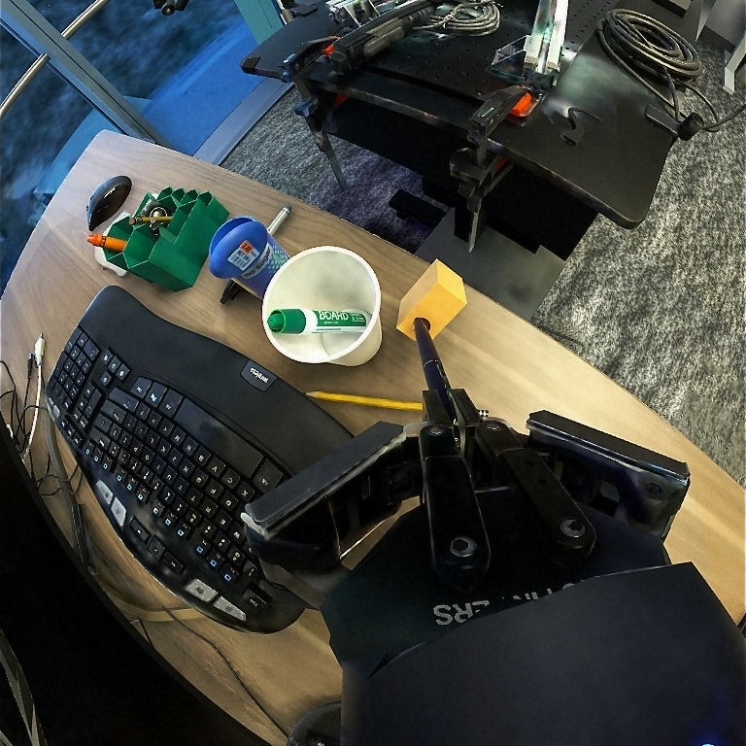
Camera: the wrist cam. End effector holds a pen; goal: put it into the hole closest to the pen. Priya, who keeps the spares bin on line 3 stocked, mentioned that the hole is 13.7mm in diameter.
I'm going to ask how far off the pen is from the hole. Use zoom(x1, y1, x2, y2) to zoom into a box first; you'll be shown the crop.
zoom(360, 270, 460, 370)
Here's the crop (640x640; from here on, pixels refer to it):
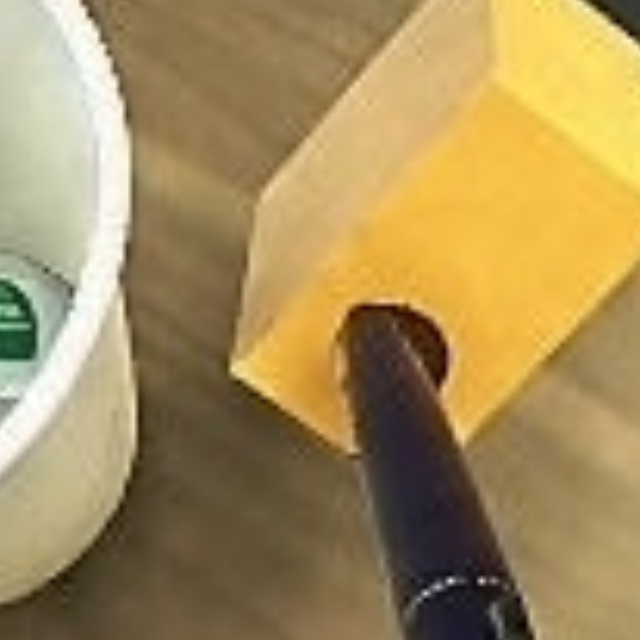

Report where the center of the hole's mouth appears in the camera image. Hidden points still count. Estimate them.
x=389, y=357

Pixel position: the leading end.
x=366, y=323

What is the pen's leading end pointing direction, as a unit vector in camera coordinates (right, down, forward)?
[-0.01, -0.49, 0.87]

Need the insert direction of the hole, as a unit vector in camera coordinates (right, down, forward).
[0.13, -0.59, 0.80]

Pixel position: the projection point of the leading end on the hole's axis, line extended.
x=388, y=388

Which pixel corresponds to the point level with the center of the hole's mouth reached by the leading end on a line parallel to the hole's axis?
x=368, y=293

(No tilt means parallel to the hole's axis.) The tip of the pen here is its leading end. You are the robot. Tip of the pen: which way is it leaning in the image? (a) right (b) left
b

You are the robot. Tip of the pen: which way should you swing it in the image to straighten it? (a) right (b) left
a

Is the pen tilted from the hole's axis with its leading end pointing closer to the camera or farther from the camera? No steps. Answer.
farther

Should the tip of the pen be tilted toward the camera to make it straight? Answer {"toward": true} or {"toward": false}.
{"toward": true}

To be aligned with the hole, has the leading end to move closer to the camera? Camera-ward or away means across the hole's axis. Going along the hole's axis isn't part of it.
no

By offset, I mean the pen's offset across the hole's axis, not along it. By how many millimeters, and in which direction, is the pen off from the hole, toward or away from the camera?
8.1 mm toward the camera

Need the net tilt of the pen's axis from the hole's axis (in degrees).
11
